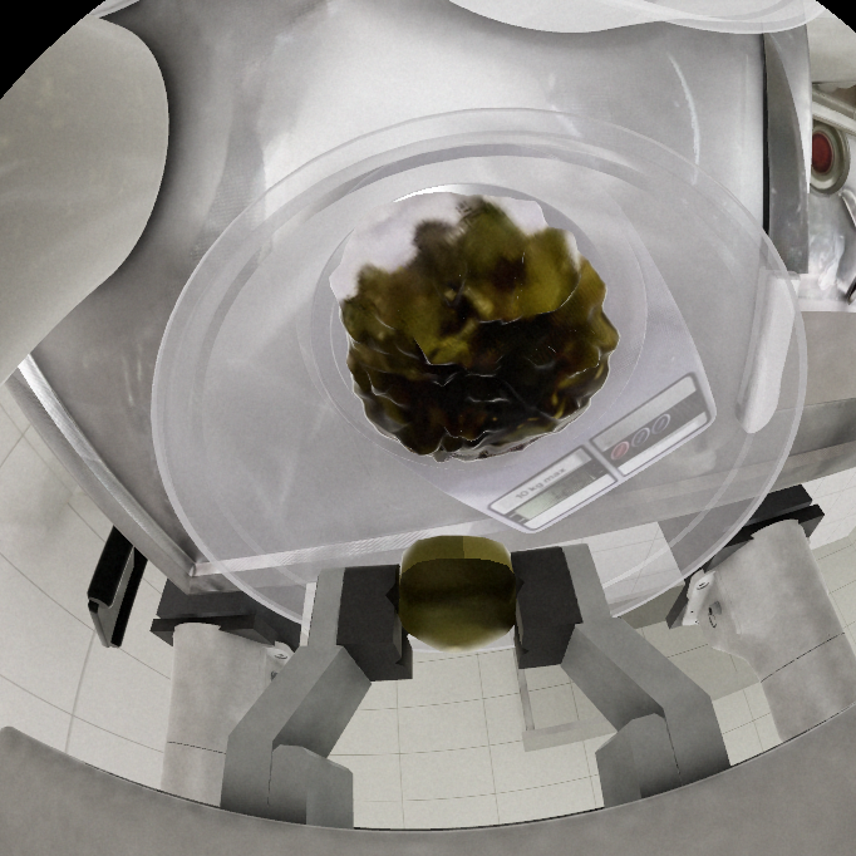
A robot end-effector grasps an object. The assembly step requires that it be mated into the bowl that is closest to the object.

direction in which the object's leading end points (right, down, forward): [-0.06, -0.61, 0.79]
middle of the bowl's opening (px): [511, 521]
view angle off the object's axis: 51.0°

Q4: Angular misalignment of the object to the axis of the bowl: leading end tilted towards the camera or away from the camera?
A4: away
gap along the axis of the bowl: 14 mm
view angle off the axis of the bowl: 52.3°
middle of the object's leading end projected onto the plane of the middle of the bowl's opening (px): [449, 523]

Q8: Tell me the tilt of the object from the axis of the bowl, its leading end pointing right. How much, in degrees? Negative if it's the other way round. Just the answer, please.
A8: +0.9

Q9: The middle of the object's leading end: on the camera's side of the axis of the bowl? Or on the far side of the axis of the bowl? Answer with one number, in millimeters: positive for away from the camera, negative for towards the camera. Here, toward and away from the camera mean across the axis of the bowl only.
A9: -3

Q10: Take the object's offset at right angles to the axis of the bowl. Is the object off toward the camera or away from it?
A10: toward
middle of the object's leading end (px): [454, 578]
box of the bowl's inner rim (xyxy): [167, 135, 797, 649]
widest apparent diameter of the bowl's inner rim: 640 px
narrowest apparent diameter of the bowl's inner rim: 507 px

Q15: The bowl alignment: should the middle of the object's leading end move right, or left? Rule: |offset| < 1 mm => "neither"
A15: right
